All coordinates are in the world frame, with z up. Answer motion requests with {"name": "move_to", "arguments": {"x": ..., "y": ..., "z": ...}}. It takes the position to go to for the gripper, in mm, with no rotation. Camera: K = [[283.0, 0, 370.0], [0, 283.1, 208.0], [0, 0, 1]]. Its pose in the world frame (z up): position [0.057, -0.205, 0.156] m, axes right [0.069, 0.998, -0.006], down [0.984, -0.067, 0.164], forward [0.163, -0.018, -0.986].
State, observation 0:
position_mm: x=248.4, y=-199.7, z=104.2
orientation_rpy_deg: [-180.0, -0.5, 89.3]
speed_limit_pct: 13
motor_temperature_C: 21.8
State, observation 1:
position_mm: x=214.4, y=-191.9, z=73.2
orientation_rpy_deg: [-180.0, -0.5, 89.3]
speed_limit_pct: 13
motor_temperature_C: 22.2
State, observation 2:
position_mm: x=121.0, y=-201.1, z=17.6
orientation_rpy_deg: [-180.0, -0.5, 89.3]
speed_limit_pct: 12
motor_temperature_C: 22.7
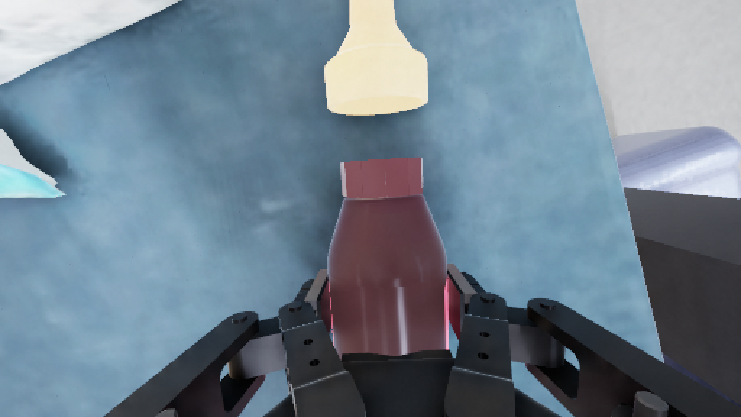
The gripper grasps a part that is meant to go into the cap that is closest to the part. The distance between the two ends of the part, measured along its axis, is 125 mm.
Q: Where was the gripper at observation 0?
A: x=248.4, y=-199.7, z=104.2
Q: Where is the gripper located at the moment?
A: x=121.0, y=-201.1, z=17.6
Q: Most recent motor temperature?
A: 22.7 C
